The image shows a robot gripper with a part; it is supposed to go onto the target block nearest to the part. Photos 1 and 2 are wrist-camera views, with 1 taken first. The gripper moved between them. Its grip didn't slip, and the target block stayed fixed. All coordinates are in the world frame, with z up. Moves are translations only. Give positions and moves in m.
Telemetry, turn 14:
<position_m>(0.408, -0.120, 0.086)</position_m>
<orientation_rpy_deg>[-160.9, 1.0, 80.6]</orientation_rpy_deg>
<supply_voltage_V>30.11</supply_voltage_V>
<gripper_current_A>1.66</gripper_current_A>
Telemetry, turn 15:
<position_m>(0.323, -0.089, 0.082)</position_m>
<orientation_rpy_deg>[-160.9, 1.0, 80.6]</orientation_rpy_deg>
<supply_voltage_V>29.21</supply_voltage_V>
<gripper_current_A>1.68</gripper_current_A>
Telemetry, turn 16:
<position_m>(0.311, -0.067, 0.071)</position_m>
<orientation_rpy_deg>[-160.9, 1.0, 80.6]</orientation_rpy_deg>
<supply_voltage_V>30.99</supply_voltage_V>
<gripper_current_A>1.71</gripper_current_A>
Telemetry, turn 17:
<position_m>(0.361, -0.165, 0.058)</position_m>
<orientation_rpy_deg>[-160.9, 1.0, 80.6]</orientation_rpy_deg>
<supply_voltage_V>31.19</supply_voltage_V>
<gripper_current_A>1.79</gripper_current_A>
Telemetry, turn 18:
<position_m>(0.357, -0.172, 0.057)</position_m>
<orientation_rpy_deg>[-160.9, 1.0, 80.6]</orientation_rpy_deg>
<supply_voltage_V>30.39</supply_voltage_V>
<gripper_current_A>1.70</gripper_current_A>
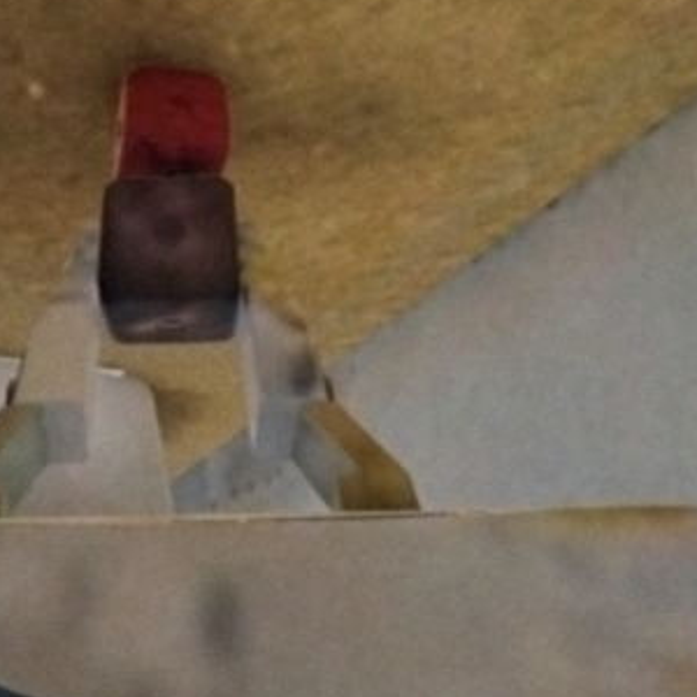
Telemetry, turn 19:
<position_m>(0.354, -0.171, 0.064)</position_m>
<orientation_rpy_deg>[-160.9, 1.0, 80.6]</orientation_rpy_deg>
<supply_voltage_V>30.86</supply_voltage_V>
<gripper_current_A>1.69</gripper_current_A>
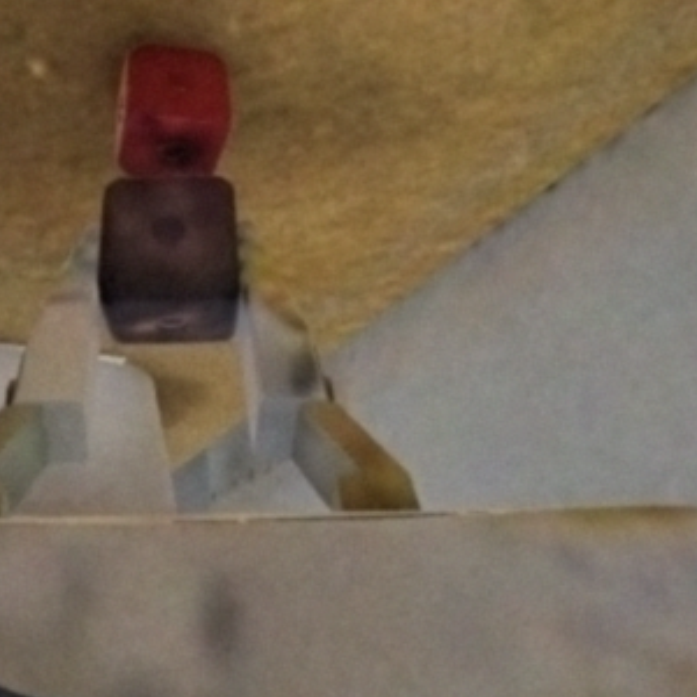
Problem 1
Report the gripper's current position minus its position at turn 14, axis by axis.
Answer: (-0.054, -0.051, -0.022)
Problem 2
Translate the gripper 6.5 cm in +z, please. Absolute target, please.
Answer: (0.354, -0.171, 0.129)
